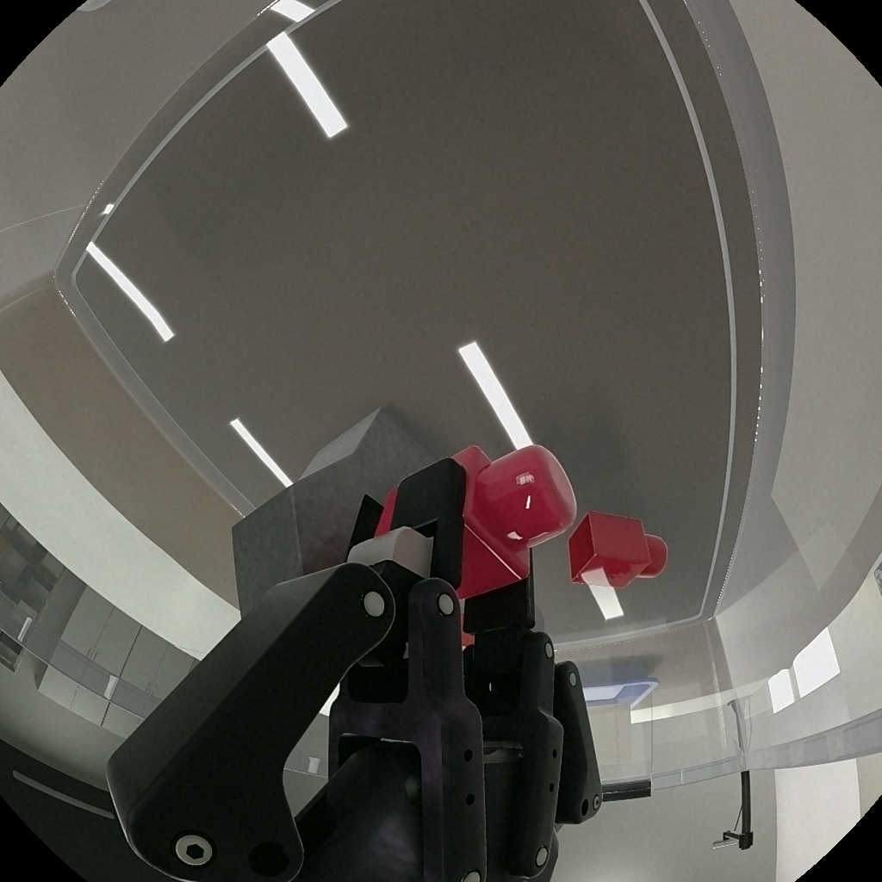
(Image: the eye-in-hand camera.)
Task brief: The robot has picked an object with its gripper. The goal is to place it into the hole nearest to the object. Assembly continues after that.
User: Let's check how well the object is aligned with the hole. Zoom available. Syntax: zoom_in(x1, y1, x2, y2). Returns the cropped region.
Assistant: zoom_in(190, 340, 580, 730)
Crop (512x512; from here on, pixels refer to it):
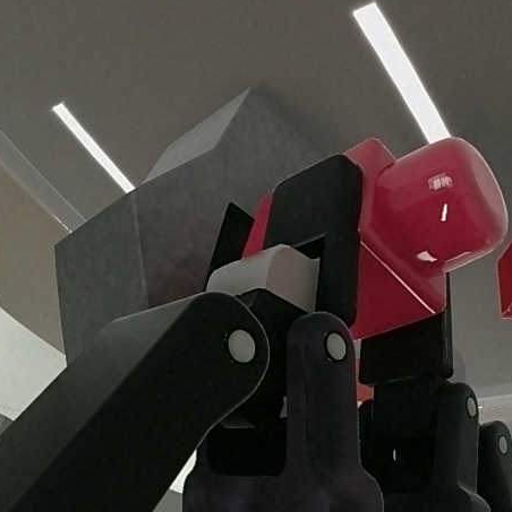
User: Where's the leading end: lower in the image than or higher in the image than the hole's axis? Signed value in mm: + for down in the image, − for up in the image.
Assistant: +1.6
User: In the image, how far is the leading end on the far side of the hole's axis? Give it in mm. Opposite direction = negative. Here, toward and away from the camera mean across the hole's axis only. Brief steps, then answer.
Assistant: Leading end at (290,274), hole at (260,279)
Gap along the axis ≈ 15.3 mm
Pushed straight in, it lands at (250,288)
Its miss has a component of 12.1 px towards the camera
Scale that way ≈ 2.46 px/mm
Offset = 12.1 / 2.46 = 4.9 mm
Answer: -4.9
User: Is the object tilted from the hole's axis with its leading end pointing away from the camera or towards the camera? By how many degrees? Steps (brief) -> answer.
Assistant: If it were straight, the object would be seen about 50° from end-on
It's seen about 52° from end-on
Its tail end leans 52 - 50 = 2° away from the camera, so its leading end points towards the camera
Answer: 2 degrees towards
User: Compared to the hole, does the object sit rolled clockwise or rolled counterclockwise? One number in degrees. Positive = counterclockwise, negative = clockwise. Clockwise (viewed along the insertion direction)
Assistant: -7
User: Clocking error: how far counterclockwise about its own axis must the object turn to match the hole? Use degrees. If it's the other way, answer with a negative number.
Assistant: +7
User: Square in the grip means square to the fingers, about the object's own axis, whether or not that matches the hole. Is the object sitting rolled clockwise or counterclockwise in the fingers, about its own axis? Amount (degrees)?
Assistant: 10 degrees clockwise
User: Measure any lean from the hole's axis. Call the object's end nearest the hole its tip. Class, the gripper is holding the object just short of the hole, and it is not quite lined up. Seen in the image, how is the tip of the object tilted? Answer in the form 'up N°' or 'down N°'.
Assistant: down 2°
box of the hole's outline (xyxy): [198, 200, 308, 356]
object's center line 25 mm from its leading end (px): (367,241)
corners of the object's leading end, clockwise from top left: (262,196), (336,263), (319,353), (230,287)
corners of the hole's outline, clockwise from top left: (229,200), (308,258), (293,356), (198,303)
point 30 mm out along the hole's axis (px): (341,248)
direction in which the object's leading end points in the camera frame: [-0.76, 0.46, 0.46]
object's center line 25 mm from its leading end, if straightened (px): (366,245)
